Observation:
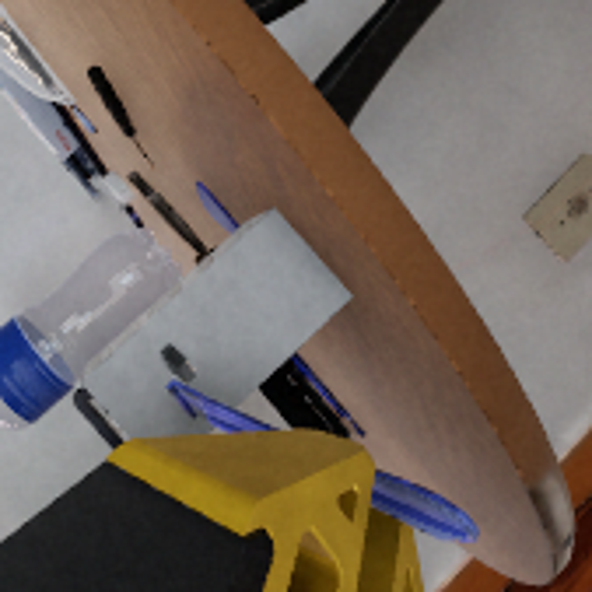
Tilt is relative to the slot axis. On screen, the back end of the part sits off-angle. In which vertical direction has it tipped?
Down
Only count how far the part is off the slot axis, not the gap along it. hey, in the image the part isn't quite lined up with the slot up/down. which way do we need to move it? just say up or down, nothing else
up
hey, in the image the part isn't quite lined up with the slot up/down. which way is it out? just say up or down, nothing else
down
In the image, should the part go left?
No
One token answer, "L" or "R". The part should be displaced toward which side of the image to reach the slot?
R
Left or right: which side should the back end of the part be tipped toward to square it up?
Left
